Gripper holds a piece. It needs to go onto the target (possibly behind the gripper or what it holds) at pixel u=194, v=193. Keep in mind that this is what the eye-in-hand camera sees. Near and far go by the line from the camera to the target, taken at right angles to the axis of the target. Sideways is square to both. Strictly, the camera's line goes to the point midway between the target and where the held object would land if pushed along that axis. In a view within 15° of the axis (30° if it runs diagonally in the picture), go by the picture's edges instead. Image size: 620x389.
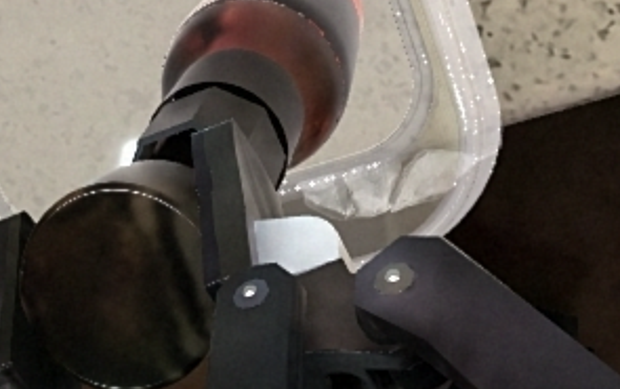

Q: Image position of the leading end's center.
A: [157, 256]
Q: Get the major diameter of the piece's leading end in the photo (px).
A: 195
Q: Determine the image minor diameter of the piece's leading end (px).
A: 182
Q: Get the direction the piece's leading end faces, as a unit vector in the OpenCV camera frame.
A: [0.26, -0.13, 0.96]
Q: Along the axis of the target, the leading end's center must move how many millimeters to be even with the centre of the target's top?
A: 17.8 mm
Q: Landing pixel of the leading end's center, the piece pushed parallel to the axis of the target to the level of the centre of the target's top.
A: [179, 217]
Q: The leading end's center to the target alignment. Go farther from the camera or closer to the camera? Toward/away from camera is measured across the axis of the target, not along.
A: closer
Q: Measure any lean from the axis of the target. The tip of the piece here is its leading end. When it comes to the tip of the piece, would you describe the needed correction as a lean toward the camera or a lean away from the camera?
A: Toward
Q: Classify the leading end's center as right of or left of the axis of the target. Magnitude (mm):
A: 0.2 mm left
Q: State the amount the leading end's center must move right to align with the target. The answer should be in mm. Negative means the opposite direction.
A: 0.2
